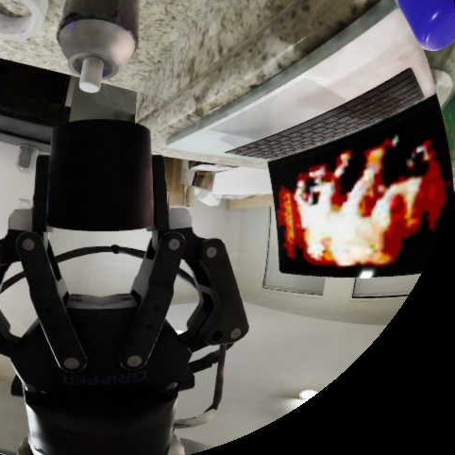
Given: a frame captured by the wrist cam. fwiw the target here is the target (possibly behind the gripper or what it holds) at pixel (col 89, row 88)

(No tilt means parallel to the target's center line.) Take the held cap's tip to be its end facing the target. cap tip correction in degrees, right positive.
6
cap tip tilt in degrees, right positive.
-6
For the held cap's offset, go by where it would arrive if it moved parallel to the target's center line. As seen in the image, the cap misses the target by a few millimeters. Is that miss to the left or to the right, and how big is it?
To the right, 9.6 mm
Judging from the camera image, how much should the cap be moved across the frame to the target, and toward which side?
9.6 mm toward the left
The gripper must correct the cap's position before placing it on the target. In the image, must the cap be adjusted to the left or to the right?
To the left
